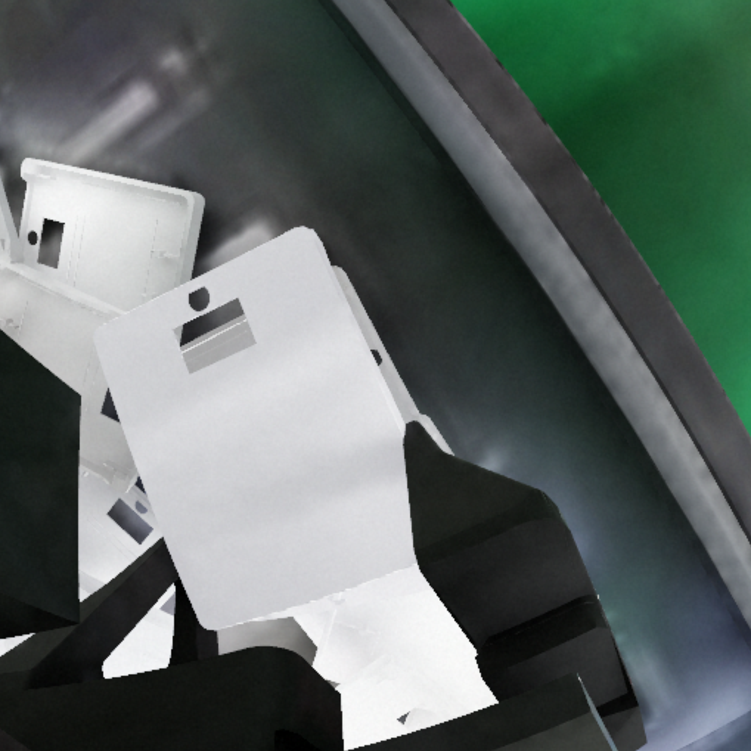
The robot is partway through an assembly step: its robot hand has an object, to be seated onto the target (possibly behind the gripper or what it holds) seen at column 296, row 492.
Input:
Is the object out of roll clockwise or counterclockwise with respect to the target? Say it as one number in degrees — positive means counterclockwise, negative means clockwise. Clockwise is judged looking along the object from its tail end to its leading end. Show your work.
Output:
Across its leading end, its midline runs from (206, 285) to (332, 587)
Matched to the target, that would run from (224, 277) to (312, 593)
So it's rolled about 7° counterclockwise
Final answer: 7
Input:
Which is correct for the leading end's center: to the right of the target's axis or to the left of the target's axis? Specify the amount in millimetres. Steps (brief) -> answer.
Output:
Leading end at (266, 435), target at (296, 492)
Gap along the axis ≈ 30.5 mm
Pushed straight on, it lands at (299, 408)
Its miss has a component of 3.2 px right
Scale that way ≈ 3.19 px/mm
Offset = 3.2 / 3.19 = 1.0 mm
Final answer: Right, 1.0 mm
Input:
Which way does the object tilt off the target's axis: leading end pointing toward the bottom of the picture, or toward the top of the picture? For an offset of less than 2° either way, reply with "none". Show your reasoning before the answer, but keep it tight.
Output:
Leading end at (266, 435)
10 mm back along its center line: (252, 437)
If it were straight, that would be at (252, 445)
The difference has a component of 8.0 px toward the top of the picture
At about 3.89 px/mm, that's 8.0 / 3.89 = 2.1 mm
Its tail end leans asin(2.1 / 10) = 12° that way, so its leading end points toward the bottom of the picture
Final answer: Down
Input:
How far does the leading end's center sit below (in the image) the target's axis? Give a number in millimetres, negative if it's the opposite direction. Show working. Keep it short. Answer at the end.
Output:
Leading end at (266, 435), target at (296, 492)
Gap along the axis ≈ 30.5 mm
Pushed straight on, it lands at (299, 408)
Its miss has a component of 84.2 px toward the top of the picture
Scale that way ≈ 3.08 px/mm
Offset = 84.2 / 3.08 = 27.3 mm
Final answer: -27.3
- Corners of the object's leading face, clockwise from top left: (107, 334), (316, 230), (458, 539), (218, 622)
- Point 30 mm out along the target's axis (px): (264, 529)
